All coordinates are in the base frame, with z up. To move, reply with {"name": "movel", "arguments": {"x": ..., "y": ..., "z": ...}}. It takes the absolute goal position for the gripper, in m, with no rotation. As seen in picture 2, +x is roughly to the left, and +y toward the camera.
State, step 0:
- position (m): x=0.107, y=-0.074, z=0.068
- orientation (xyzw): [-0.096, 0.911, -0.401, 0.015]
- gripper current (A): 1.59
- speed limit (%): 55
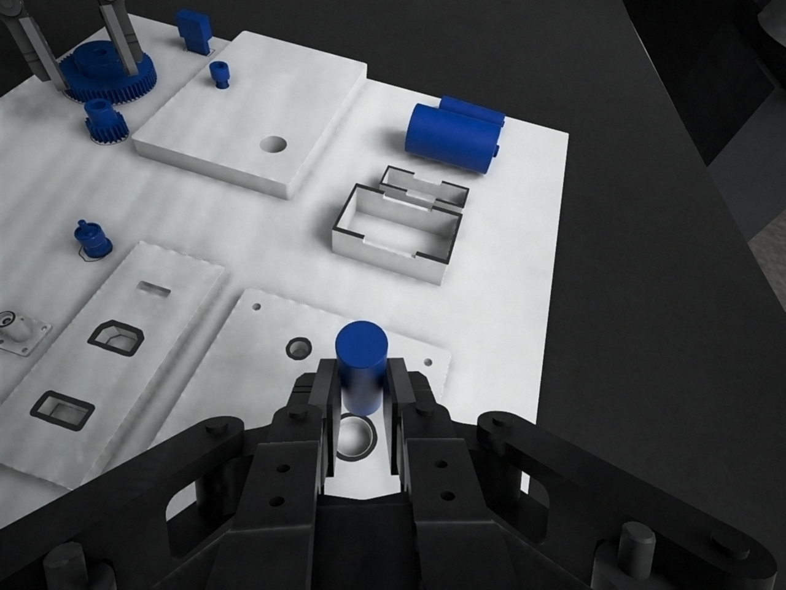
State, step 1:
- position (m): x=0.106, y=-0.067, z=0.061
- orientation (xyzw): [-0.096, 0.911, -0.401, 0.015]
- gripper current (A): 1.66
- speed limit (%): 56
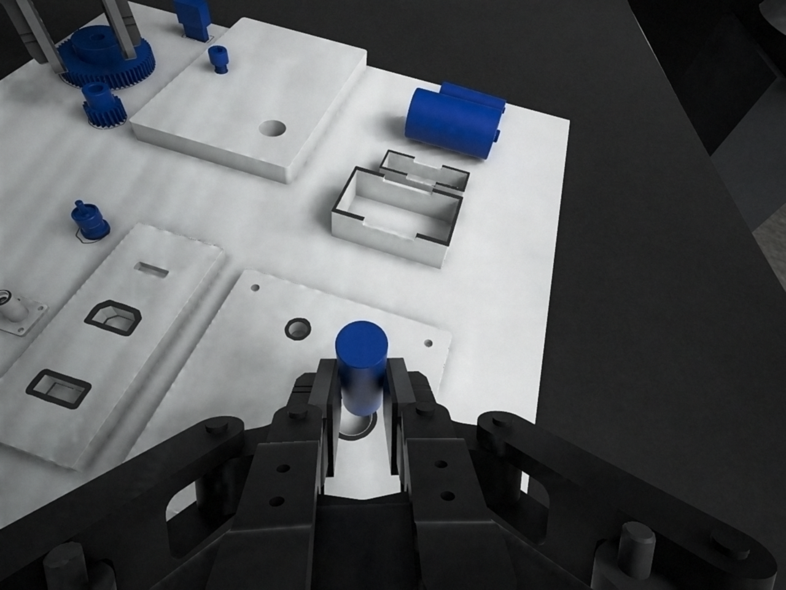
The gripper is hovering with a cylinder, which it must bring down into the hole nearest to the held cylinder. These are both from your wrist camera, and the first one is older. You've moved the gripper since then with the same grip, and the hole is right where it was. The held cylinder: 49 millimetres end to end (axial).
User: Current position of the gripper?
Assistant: x=0.106, y=-0.067, z=0.061
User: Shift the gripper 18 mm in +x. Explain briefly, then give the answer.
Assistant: Now at x=0.106, y=-0.067, z=0.061
Move by x=0.018, y=0.000, z=0.000
x: 0.106 + 0.018 = 0.124
y: -0.067 + 0.000 = -0.067
z: 0.061 + 0.000 = 0.061
So: {"name": "movel", "arguments": {"x": 0.124, "y": -0.067, "z": 0.061}}
